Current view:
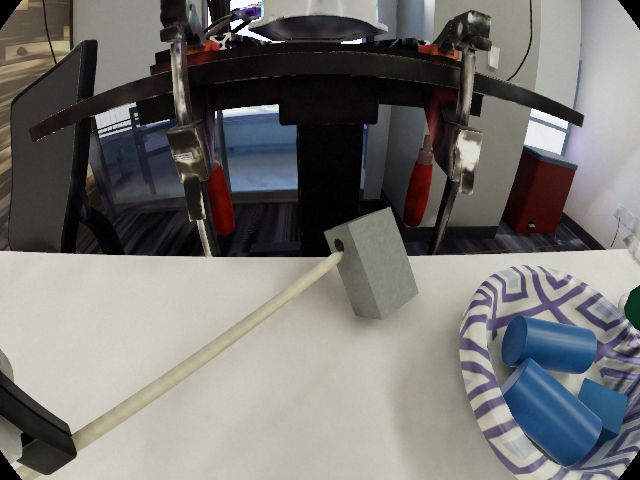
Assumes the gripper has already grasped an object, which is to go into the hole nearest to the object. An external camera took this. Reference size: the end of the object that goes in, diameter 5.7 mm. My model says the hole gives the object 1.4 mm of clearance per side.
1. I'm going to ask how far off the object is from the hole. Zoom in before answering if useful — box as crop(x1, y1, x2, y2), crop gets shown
crop(280, 190, 380, 290)
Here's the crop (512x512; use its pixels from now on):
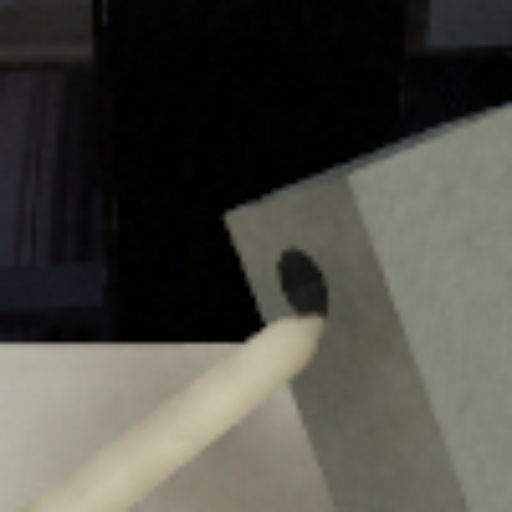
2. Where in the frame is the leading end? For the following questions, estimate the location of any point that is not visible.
(317, 323)
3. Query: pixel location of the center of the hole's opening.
(303, 285)
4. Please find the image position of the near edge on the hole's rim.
(322, 275)
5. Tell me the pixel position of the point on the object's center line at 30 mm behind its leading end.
(123, 471)
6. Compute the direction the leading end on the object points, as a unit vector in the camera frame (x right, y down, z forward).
[0.64, -0.42, 0.65]
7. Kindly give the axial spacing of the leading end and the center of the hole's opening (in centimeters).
0.2 cm
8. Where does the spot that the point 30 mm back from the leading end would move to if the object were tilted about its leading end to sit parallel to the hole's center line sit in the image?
(74, 438)
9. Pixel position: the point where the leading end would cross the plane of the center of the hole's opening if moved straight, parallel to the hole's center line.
(330, 316)
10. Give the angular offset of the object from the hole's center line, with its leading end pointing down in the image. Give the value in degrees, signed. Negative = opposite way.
-9
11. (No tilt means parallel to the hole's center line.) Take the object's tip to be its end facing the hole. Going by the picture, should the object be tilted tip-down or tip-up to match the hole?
tip-down
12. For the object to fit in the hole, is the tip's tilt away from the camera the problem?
Yes
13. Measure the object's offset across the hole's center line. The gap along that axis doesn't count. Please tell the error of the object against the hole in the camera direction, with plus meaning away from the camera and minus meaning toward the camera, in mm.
-2 mm
